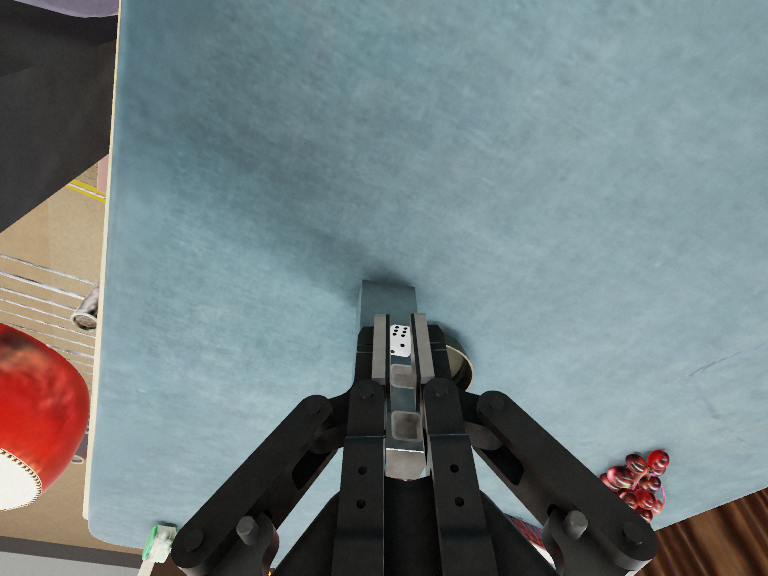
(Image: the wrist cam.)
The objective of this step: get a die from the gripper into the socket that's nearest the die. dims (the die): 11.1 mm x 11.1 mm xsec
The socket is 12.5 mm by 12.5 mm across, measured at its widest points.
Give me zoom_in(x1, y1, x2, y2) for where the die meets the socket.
zoom_in(350, 310, 460, 420)
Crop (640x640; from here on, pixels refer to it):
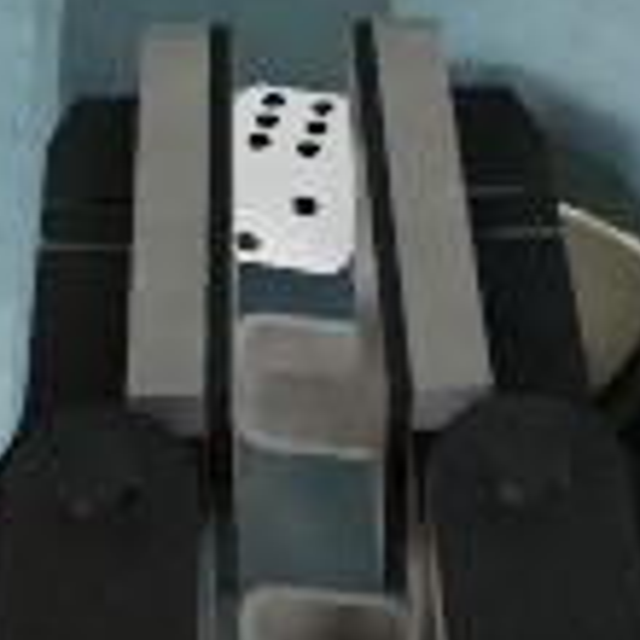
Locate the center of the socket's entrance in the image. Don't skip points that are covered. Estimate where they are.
(316, 384)
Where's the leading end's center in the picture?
(293, 230)
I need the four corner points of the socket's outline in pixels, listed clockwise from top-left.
(245, 320), (380, 336), (390, 452), (248, 436)
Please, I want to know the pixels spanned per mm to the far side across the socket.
9.0
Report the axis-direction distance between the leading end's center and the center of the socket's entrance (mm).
22 mm
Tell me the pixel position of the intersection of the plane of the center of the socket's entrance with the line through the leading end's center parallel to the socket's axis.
(238, 397)
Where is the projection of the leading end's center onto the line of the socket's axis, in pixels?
(376, 219)
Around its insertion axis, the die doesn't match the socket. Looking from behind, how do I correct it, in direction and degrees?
Counter-clockwise by 16°
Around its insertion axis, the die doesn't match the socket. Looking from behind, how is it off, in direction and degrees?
Clockwise by 16°
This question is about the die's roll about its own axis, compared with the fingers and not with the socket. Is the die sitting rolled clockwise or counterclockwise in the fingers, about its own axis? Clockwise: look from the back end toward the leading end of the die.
clockwise
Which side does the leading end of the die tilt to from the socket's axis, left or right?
right
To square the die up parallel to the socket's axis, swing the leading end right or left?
left
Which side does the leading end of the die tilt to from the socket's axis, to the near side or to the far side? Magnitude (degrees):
near side, 3°
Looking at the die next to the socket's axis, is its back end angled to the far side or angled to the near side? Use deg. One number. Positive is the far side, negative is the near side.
+3
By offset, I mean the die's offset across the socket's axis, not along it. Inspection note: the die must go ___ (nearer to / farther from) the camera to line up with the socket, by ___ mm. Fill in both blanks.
Farther from, 4 mm
